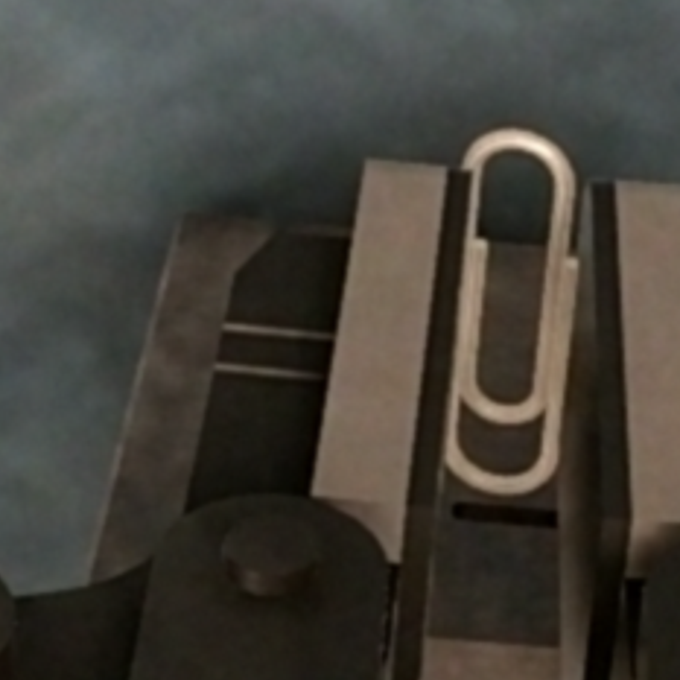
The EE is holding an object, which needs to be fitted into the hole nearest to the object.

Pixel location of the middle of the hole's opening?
[516, 515]
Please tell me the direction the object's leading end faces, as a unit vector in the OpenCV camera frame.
[-0.14, 0.82, 0.55]
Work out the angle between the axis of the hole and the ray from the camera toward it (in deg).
52°
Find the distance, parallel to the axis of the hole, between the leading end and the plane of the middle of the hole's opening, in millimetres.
5 mm
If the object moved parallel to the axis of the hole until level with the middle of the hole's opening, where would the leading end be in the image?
[487, 552]
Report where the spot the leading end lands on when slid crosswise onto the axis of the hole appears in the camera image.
[523, 454]
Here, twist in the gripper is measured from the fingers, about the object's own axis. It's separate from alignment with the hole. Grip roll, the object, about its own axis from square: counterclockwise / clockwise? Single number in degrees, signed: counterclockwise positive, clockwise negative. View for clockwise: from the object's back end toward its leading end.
-12
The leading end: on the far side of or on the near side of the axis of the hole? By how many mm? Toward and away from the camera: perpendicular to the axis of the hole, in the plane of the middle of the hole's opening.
near side, 4 mm
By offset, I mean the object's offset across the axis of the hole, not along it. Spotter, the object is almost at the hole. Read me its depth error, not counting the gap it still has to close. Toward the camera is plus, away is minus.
+4 mm
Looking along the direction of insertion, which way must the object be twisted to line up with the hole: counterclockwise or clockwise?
counterclockwise
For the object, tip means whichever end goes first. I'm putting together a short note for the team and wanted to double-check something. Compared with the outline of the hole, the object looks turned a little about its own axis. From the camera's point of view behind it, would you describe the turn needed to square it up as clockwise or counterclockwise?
Counterclockwise
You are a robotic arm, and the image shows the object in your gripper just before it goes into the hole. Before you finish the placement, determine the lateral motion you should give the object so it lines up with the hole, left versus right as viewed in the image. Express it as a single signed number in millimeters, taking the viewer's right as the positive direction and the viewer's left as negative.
+2 mm
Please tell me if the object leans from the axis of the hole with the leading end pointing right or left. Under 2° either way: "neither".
neither
